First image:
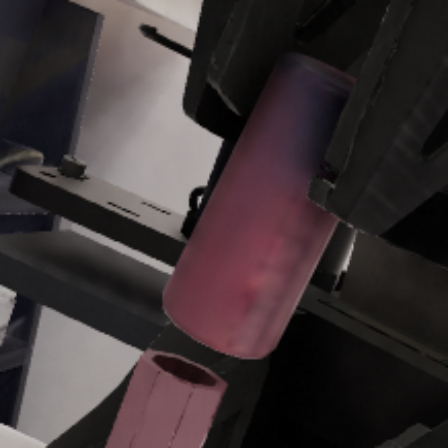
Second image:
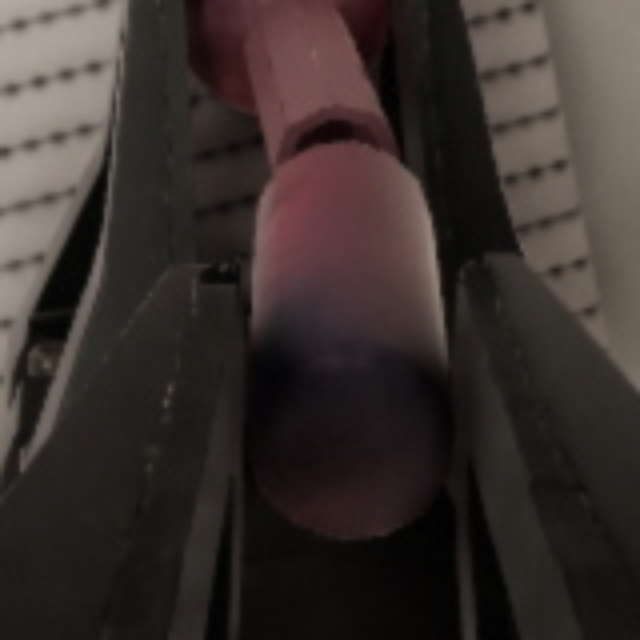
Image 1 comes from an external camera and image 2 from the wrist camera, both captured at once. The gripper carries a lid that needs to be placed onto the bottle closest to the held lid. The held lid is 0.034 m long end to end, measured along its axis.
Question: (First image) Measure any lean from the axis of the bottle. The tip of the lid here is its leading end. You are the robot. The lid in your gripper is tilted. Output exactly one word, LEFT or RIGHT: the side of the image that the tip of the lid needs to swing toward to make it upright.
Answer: RIGHT
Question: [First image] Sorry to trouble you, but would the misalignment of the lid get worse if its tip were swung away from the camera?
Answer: Yes
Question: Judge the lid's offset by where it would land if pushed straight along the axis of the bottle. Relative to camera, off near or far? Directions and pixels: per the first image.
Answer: Far
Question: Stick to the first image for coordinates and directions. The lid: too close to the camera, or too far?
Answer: Too far
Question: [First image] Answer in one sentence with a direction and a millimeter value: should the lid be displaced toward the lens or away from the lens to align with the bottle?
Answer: It should be displaced 2 mm toward the lens.
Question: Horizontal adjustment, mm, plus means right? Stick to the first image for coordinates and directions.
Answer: -2 mm
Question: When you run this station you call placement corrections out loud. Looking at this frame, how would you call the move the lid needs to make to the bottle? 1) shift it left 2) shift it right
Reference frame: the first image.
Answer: 1
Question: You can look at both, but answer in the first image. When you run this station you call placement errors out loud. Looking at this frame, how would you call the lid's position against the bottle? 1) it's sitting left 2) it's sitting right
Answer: 2
